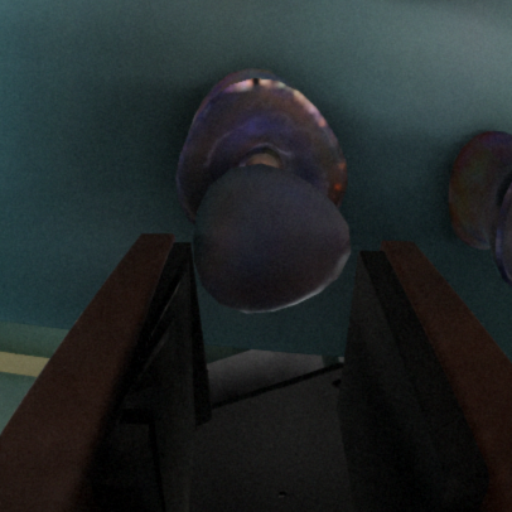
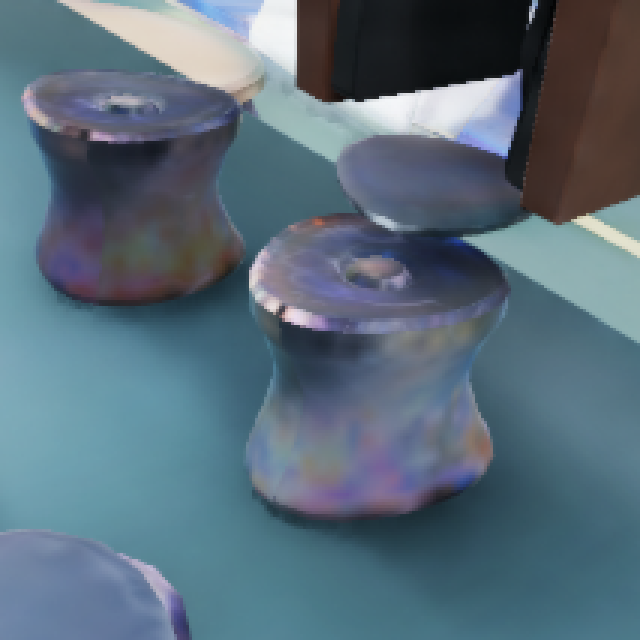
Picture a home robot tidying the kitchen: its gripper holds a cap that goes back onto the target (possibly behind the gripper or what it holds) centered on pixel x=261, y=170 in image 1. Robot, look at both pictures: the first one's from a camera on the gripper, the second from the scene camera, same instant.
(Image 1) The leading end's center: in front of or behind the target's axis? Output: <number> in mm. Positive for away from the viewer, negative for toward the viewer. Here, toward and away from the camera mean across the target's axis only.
8
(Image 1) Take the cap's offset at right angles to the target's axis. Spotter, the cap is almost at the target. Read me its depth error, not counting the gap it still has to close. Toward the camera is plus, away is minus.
-8 mm
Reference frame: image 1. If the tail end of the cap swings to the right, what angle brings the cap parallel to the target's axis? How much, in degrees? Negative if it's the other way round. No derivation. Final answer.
3
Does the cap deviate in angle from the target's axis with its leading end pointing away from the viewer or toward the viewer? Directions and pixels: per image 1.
away
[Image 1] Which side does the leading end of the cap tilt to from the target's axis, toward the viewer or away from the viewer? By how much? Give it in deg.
away, 2°
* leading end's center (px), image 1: x=267, y=241
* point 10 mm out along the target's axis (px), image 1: x=266, y=192
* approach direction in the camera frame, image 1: [-0.08, -0.47, 0.88]
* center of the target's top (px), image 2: x=378, y=265
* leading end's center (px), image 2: x=437, y=189
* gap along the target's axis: 6 mm
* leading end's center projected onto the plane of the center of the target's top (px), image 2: x=432, y=241
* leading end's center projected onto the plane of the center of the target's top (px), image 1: x=264, y=225
